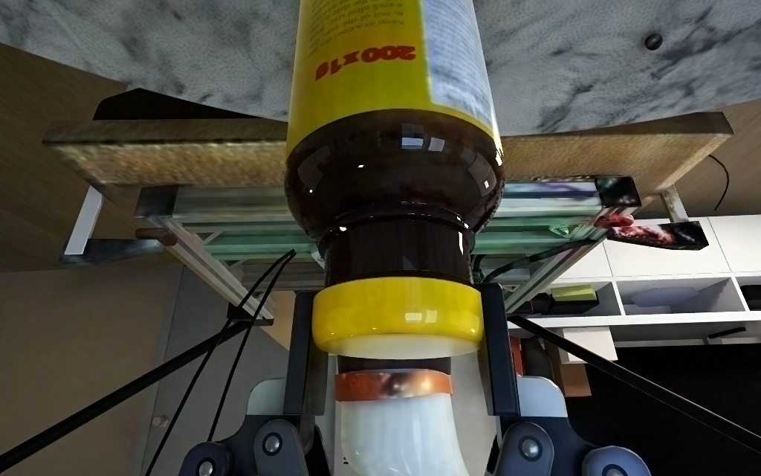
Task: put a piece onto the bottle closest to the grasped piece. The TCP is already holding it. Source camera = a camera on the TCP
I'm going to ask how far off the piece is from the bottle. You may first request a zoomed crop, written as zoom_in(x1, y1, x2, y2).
zoom_in(220, 160, 500, 440)
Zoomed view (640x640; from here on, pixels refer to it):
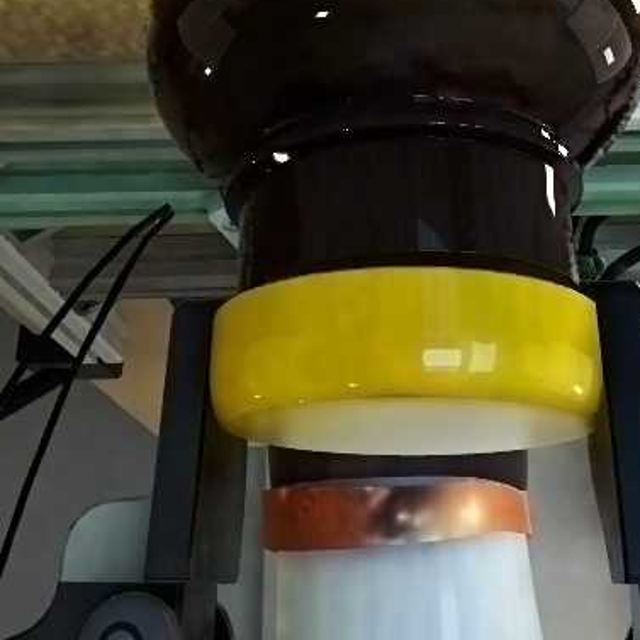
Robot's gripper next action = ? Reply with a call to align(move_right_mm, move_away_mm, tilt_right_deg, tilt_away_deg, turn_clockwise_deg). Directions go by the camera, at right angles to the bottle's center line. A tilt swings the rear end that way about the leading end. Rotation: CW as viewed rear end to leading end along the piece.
align(0.1, -3.9, 2, 0, 0)
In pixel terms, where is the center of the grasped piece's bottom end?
(407, 327)
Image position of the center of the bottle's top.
(407, 312)
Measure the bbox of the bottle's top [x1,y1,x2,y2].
[238, 253, 582, 352]
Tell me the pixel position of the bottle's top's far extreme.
(409, 353)
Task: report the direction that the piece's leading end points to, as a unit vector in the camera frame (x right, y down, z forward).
[0.01, -0.91, 0.42]
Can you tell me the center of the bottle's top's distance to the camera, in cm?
12.7 cm
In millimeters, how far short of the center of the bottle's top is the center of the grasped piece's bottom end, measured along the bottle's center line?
1 mm
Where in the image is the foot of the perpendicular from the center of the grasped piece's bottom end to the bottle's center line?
(407, 320)
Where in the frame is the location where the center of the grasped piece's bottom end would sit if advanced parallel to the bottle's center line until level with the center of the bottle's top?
(406, 319)
